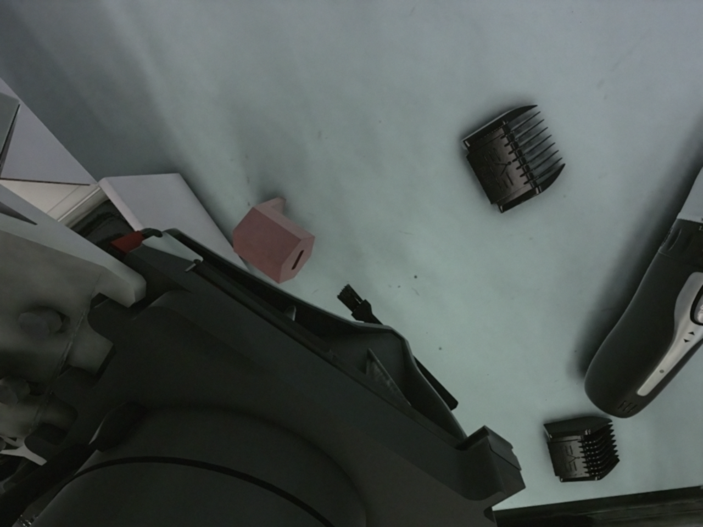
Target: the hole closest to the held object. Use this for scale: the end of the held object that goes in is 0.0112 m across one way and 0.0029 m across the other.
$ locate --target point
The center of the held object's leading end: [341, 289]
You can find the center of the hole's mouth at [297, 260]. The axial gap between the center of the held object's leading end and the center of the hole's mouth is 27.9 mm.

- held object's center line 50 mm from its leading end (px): [409, 360]
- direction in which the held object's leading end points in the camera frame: [-0.69, -0.70, 0.21]
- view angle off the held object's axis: 80°
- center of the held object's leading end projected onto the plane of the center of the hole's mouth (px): [300, 261]

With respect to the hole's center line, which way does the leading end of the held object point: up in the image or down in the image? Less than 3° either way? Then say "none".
up

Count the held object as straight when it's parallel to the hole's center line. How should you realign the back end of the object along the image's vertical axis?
Tilt it up

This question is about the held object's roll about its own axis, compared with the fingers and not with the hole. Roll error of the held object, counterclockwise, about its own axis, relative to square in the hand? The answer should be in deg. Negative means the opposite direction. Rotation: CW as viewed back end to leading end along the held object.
15
